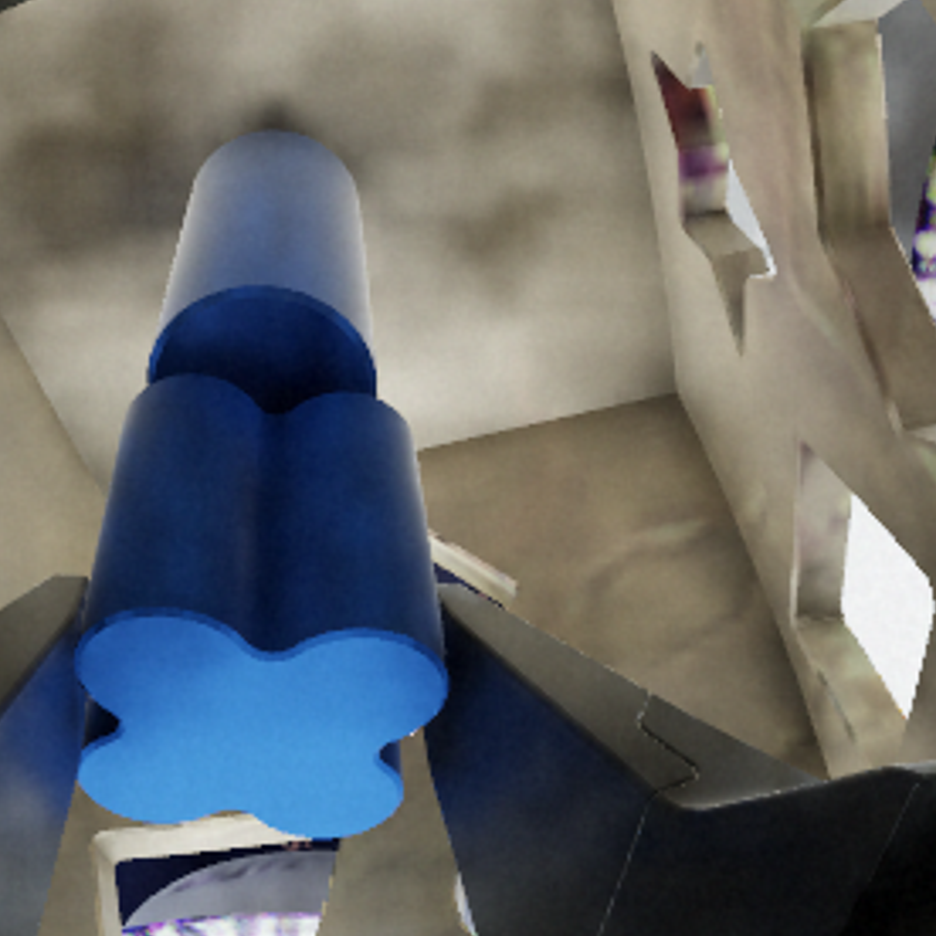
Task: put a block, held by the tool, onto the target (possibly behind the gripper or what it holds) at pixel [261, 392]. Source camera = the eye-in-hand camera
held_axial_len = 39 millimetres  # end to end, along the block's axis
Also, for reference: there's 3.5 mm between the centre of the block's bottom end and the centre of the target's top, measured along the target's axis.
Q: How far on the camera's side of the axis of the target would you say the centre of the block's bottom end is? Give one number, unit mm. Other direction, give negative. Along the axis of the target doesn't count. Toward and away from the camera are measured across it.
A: -14.0

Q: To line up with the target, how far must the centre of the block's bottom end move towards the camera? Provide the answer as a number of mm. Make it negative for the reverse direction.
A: 14.0

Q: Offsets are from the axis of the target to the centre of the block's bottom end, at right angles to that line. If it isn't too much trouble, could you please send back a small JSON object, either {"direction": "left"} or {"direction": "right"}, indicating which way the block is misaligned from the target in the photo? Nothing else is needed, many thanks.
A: {"direction": "right"}

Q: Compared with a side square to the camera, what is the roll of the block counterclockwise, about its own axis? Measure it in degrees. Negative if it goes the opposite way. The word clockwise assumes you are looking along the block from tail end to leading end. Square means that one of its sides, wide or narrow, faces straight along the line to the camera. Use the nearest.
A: -6

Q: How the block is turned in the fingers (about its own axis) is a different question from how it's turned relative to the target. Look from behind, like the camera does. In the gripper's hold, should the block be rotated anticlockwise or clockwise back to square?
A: It should be rotated anticlockwise by 3 degrees.

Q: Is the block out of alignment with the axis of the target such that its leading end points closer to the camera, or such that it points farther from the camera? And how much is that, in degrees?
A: 0°
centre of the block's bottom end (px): (260, 497)
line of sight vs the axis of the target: 34°
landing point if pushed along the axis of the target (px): (261, 480)
